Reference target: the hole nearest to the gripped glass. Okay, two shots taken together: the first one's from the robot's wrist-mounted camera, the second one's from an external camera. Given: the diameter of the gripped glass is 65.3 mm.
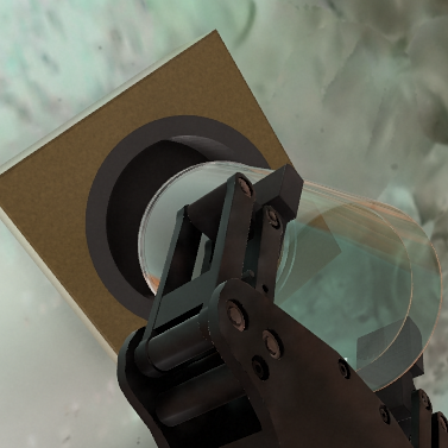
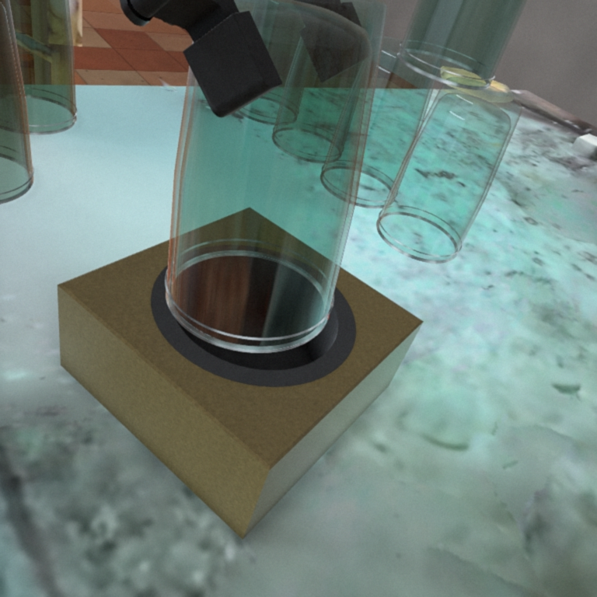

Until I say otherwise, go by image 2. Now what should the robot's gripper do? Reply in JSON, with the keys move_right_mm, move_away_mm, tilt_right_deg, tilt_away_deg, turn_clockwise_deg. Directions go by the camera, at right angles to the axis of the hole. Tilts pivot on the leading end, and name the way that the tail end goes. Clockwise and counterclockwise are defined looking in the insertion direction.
{"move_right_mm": 4.0, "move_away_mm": 8.7, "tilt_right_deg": 4, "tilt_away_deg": -3, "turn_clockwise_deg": 0}
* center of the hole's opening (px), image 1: (191, 223)
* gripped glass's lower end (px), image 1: (216, 242)
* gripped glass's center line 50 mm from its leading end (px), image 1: (266, 263)
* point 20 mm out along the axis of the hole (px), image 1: (210, 227)
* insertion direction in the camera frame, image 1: [-0.45, -0.14, 0.88]
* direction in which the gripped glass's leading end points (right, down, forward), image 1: [-0.38, -0.20, 0.90]
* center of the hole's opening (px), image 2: (257, 306)
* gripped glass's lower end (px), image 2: (249, 297)
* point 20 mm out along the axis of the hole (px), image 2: (267, 269)
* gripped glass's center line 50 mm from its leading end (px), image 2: (267, 181)
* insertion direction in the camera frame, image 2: [-0.25, 0.75, 0.62]
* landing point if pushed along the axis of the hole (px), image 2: (244, 317)
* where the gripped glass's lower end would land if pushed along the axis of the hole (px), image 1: (205, 240)
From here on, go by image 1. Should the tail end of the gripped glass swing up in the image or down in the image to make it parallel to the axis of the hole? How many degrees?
up, 4 deg
